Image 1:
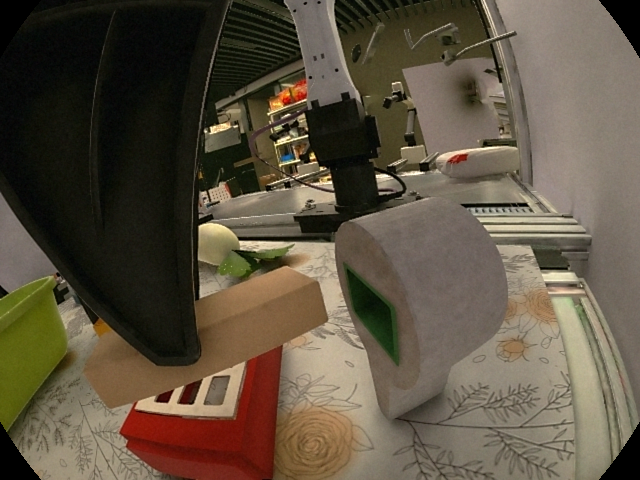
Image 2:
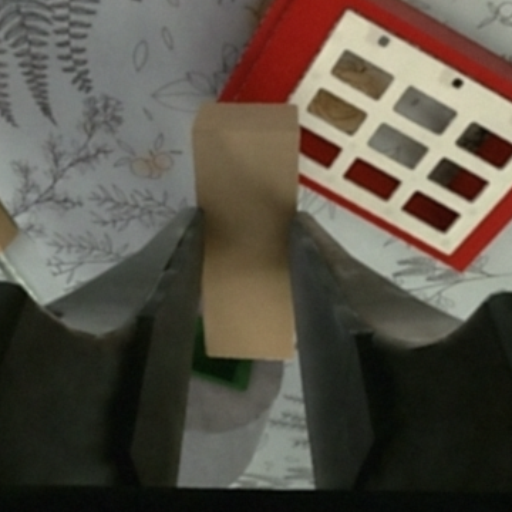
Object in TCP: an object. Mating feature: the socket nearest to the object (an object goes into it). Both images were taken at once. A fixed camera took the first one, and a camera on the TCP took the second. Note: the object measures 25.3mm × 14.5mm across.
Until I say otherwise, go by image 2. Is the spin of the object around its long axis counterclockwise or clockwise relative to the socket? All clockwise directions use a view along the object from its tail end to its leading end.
Counterclockwise

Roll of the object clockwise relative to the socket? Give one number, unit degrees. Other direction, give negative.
-5

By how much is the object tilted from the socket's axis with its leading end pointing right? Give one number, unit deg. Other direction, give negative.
15

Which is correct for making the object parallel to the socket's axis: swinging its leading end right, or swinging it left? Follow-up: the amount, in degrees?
15° left

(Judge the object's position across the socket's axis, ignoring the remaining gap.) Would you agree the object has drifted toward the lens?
Yes

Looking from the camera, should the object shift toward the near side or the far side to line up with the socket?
Far side

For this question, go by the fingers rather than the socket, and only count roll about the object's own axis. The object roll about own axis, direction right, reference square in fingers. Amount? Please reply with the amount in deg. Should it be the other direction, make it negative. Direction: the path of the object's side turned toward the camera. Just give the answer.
-4
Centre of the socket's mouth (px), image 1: (368, 310)
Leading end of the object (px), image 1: (306, 290)
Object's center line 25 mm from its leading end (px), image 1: (237, 319)
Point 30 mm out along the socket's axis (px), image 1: (277, 343)
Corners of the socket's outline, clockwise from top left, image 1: (345, 266), (390, 308), (394, 359), (354, 311)
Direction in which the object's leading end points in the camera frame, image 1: [0.84, -0.31, 0.45]
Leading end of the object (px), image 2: (251, 339)
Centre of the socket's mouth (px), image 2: (198, 344)
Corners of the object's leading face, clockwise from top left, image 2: (211, 318), (293, 321), (294, 362), (205, 357)
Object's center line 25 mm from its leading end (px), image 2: (249, 274)
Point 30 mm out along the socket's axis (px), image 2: (219, 274)
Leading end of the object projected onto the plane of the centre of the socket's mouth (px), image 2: (238, 374)
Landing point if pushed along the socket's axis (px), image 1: (348, 276)

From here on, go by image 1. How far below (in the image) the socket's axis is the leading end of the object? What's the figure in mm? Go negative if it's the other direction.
-13.0

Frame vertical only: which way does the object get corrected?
Toward the bottom
